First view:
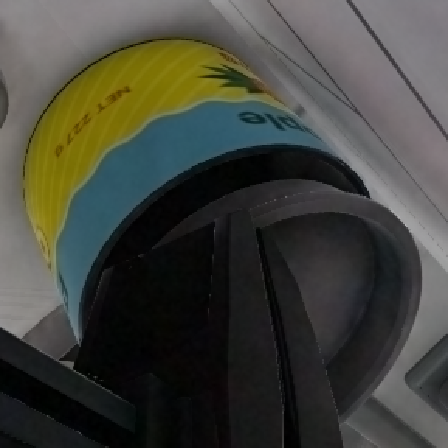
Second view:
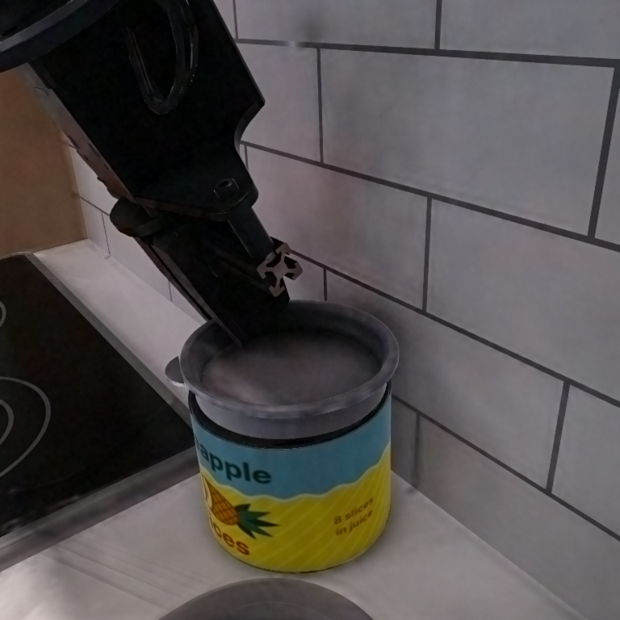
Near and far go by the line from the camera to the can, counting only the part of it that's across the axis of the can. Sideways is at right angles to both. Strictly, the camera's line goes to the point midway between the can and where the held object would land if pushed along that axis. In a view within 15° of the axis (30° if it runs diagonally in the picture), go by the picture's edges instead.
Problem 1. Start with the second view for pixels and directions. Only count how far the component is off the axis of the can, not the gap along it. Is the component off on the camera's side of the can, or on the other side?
the camera's side
